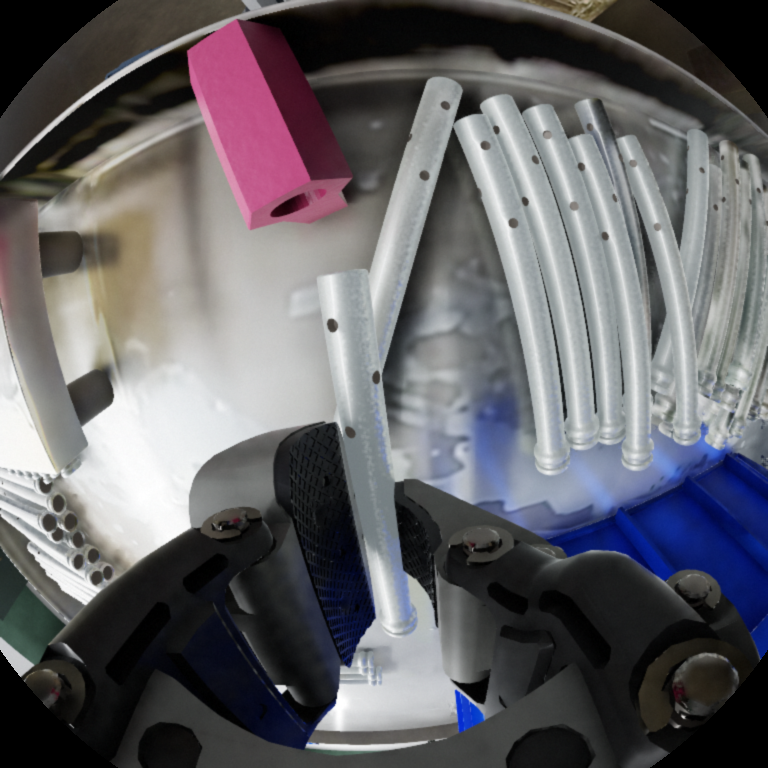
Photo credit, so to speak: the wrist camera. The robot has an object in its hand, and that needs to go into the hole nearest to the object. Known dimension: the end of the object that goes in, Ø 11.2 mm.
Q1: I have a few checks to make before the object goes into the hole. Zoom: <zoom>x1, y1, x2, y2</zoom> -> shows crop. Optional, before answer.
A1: <zoom>90, 110, 500, 520</zoom>
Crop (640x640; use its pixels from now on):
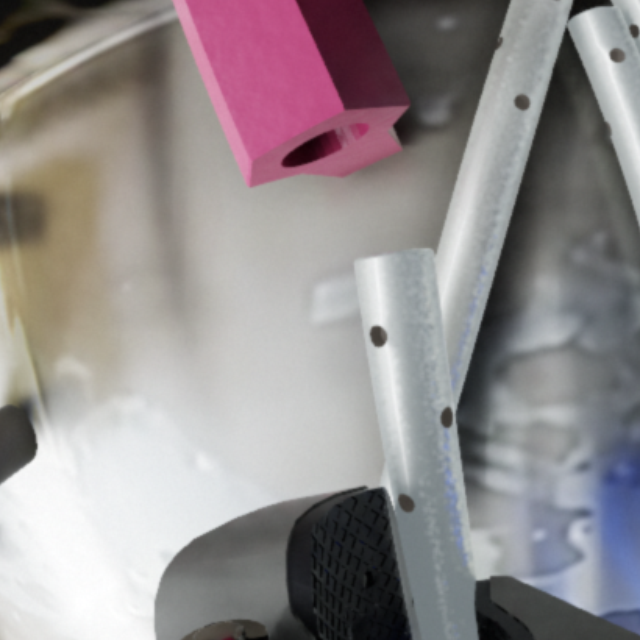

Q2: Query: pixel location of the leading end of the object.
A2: (393, 253)

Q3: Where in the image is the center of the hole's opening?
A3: (325, 145)

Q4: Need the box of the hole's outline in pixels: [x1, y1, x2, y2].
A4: [281, 123, 369, 167]

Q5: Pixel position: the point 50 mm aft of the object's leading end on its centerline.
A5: (440, 567)

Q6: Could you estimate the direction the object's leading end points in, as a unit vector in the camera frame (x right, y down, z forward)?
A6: [-0.12, -0.95, -0.30]

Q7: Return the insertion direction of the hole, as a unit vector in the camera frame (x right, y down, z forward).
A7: [-0.38, -0.85, -0.36]

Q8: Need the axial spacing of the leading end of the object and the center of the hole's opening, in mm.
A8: 18 mm

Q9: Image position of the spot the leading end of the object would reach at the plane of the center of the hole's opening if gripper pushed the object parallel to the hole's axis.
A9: (342, 138)

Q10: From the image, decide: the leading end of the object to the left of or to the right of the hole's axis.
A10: right

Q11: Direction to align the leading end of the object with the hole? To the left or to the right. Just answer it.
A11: left

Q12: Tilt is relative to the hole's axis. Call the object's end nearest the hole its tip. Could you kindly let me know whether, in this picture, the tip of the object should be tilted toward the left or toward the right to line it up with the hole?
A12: The tip should be tilted toward the left.

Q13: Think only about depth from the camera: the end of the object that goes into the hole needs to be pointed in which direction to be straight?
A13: Toward the camera

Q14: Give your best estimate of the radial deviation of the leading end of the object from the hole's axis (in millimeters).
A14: 3 mm
